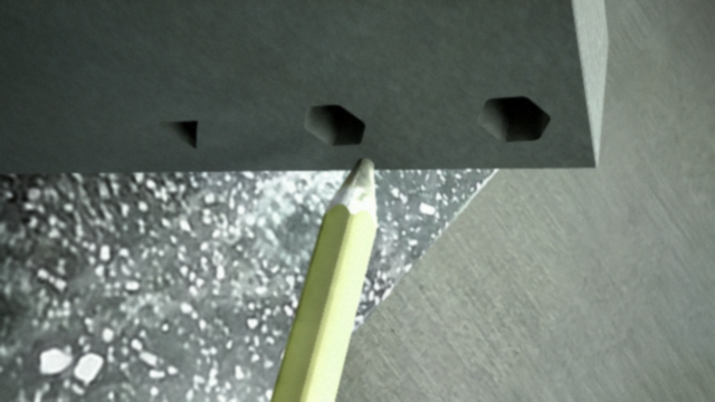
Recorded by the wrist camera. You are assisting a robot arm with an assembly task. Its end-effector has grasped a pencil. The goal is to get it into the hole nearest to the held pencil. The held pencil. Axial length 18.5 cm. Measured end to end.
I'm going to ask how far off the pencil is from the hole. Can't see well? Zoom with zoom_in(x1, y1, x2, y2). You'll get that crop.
zoom_in(220, 30, 530, 340)
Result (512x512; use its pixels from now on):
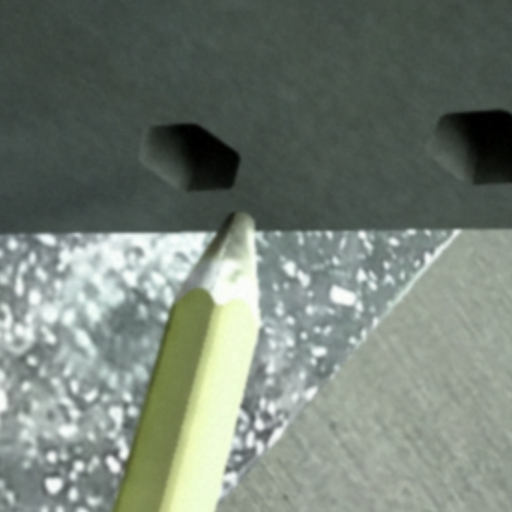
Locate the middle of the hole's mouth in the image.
(188, 158)
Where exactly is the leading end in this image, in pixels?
(241, 216)
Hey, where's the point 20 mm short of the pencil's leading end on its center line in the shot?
(188, 417)
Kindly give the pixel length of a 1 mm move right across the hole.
10.9
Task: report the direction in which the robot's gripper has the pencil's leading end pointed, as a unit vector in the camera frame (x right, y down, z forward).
[0.22, -0.83, 0.52]
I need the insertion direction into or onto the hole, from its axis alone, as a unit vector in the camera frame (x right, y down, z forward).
[0.23, -0.81, 0.53]
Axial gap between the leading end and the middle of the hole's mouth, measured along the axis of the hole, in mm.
6.6 mm
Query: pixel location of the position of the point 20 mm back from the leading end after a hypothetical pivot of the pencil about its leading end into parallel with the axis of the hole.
(186, 414)
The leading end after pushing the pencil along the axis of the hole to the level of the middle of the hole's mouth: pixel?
(257, 158)
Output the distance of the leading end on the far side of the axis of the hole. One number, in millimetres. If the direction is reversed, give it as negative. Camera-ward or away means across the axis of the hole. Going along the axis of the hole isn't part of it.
-3.0
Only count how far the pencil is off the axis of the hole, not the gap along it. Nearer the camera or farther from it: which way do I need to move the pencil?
Farther from it.
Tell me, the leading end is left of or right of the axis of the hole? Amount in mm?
Right, 6.0 mm
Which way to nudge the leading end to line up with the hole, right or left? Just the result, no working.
Left
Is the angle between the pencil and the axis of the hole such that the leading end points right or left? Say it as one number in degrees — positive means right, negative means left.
-1
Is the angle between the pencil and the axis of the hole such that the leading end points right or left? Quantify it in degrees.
Left, 1 degree
